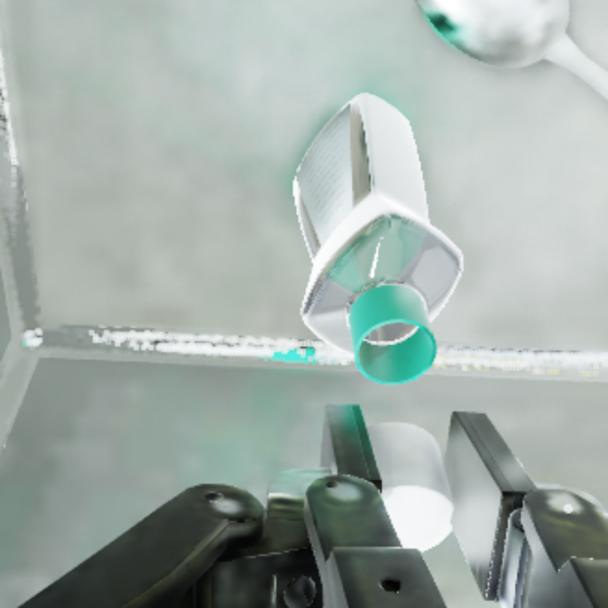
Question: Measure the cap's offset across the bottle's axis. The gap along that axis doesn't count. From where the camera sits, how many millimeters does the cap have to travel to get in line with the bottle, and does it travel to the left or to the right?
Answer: 7 mm, to the right
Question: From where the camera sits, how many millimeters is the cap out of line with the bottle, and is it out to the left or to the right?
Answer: 7 mm, to the left
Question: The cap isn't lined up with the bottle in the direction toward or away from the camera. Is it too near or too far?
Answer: Too far
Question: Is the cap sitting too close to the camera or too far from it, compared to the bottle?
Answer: Too far
